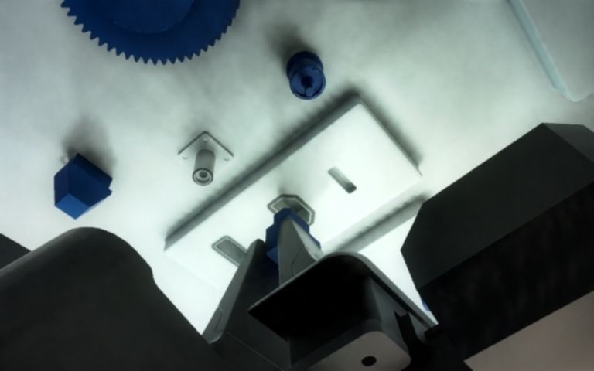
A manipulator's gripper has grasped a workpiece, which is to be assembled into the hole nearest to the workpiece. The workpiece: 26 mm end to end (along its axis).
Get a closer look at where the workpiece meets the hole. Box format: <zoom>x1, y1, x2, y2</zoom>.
<zoom>240, 160, 340, 260</zoom>
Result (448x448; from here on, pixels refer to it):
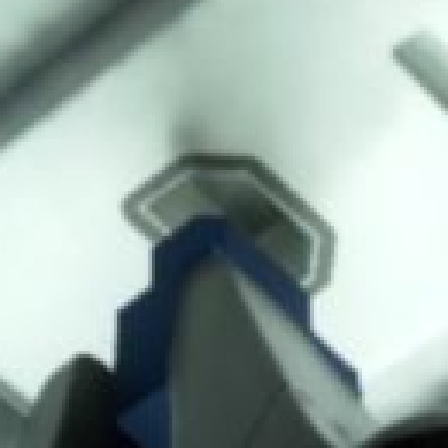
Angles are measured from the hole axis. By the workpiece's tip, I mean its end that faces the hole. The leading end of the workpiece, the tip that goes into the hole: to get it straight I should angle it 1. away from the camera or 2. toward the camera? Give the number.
2
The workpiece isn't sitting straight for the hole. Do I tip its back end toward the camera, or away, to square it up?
Away
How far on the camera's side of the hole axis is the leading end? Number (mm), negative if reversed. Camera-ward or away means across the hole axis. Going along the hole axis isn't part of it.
+1.7
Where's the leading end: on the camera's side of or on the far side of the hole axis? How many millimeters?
1.7 mm to the camera's side
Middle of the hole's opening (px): (240, 233)
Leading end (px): (237, 277)
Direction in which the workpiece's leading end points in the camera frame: [-0.02, -0.53, 0.85]
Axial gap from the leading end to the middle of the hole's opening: 8.8 mm
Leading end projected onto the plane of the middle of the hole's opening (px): (231, 221)
